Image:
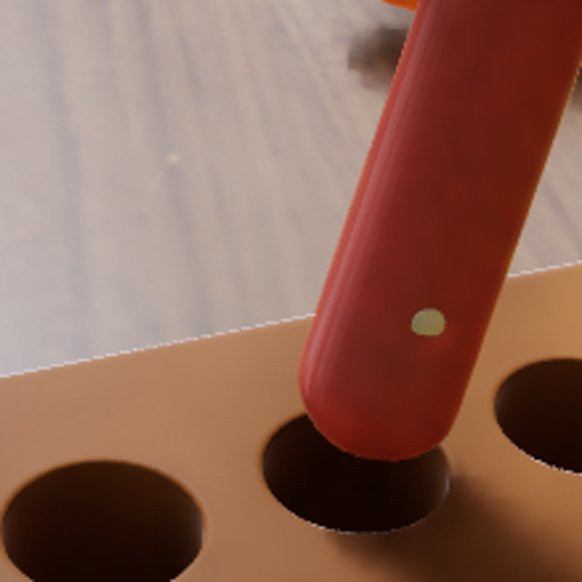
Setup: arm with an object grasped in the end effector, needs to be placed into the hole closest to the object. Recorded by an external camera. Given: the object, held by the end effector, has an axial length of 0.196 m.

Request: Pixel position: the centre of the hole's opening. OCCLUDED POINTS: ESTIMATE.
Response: (356, 468)

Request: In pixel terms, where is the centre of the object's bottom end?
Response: (361, 436)

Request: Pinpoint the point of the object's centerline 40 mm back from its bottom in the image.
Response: (491, 95)

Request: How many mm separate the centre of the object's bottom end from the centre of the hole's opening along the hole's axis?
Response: 5 mm

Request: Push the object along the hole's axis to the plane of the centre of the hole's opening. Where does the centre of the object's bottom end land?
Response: (358, 470)

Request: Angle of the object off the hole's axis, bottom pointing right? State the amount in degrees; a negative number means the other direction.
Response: -13

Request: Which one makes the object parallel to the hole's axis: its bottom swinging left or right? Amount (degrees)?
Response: right, 13°

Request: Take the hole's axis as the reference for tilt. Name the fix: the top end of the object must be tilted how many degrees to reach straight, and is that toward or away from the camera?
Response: 7 degrees toward the camera

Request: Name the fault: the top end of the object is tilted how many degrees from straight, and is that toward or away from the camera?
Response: 7 degrees away from the camera
